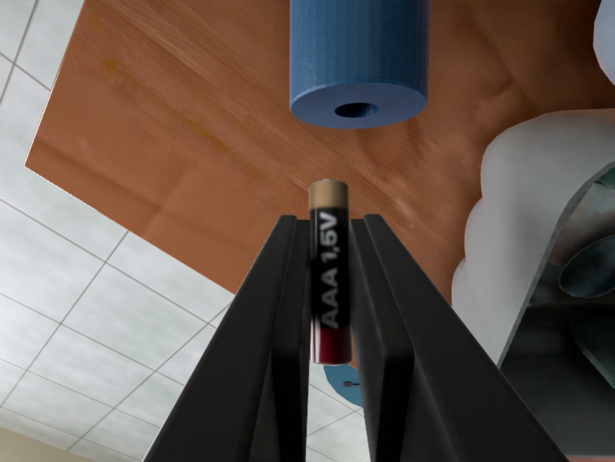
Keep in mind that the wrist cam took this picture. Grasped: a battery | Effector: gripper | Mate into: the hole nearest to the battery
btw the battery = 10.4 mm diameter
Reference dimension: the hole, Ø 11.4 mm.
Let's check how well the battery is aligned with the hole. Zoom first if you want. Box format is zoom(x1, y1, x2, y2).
zoom(170, 20, 490, 340)
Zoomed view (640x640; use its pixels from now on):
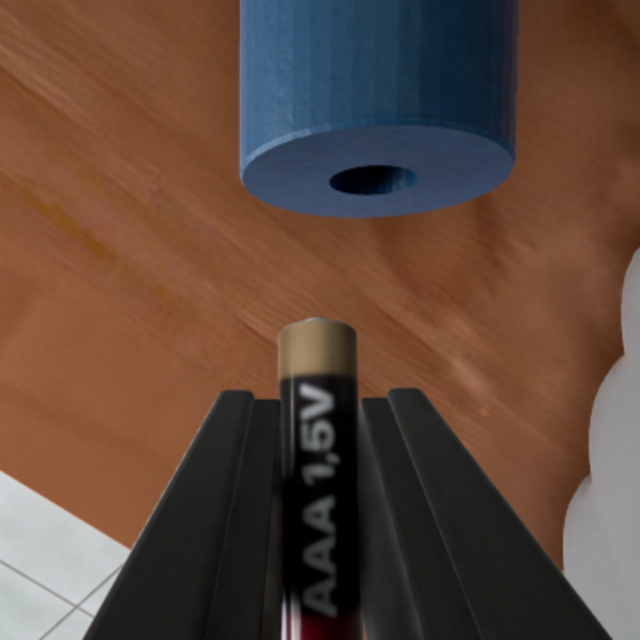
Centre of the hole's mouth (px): (372, 181)
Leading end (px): (317, 322)
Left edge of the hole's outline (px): (328, 182)
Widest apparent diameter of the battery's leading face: 74 px
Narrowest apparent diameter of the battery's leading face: 24 px
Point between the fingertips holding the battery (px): (319, 482)
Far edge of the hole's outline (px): (370, 195)
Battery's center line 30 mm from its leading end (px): (320, 555)
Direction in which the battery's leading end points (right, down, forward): [0.00, -0.99, 0.17]
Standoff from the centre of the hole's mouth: 18.2 mm
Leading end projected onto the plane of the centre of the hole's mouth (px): (318, 180)
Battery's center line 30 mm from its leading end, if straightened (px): (315, 547)
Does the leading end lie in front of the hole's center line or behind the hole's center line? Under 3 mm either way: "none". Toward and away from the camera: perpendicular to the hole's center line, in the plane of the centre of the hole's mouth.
none
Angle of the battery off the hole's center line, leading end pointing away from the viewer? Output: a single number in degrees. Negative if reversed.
+13
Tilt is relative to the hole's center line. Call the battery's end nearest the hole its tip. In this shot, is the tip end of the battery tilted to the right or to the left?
It's tilted to the left.
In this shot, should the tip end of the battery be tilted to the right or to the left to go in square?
It should be tilted to the right.
